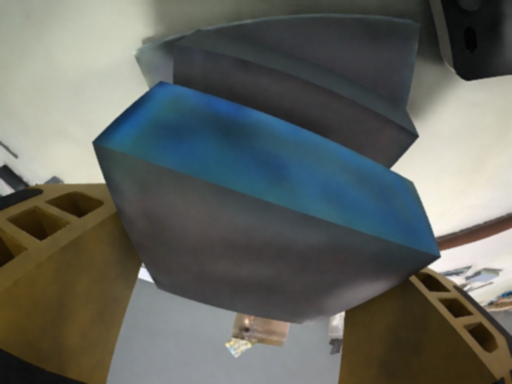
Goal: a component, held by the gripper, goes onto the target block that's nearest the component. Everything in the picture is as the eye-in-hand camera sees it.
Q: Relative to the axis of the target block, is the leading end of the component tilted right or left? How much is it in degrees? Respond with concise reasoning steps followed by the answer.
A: Leading end at (264, 219)
20 mm back along its center line: (257, 276)
If it were straight, that would be at (252, 278)
The difference has a component of 3.7 px right
At about 3.56 px/mm, that's 3.7 / 3.56 = 1.0 mm
Its back end leans asin(1.0 / 20) = 3° that way, so its leading end points left
Final answer: Left, 3 degrees
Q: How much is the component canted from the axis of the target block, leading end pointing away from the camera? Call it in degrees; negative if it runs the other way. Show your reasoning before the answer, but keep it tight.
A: If it were straight, the component would be seen about 61° from end-on
It's seen about 54° from end-on
Its back end leans 61 - 54 = 7° toward the camera, so its leading end points away from the camera
Final answer: 7
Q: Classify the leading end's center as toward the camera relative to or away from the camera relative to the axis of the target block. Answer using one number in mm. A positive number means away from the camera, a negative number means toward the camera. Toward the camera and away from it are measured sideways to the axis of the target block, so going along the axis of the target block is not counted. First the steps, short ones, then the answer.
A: Leading end at (264, 219), target block at (278, 155)
Gap along the axis ≈ 29.7 mm
Pushed straight on, it lands at (277, 155)
Its miss has a component of 0.9 px away from the camera
Scale that way ≈ 1.77 px/mm
Offset = 0.9 / 1.77 = 0.5 mm
Final answer: 0.5
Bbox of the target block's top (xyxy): [173, 43, 422, 222]
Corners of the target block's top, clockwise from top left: (173, 43), (422, 137), (334, 222), (174, 173)
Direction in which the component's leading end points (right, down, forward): [0.13, -0.72, 0.68]
